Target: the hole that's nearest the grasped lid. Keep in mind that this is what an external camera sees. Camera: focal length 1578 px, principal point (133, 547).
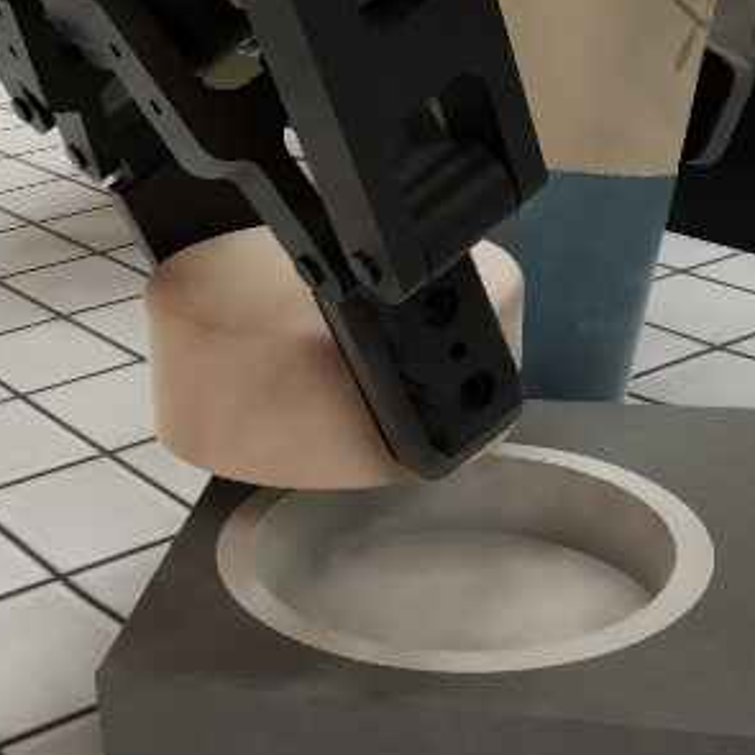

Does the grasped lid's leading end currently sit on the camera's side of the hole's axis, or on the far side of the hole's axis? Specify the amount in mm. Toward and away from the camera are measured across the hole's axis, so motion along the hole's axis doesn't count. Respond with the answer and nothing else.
far side, 30.3 mm

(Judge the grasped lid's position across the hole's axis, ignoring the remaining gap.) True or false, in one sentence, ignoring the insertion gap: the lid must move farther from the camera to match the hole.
False, it must not move farther from the camera.

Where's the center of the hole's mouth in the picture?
(457, 541)

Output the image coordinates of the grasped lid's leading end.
(332, 411)

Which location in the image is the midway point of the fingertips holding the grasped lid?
(342, 366)

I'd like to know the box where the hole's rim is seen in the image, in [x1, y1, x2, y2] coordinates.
[249, 453, 677, 650]

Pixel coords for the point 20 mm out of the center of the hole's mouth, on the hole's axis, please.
(458, 426)

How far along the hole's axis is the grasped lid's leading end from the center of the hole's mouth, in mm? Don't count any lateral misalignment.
9.9 mm

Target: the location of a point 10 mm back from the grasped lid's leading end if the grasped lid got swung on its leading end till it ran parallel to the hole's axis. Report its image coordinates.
(330, 358)

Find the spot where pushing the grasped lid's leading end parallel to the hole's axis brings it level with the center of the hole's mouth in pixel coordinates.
(333, 462)
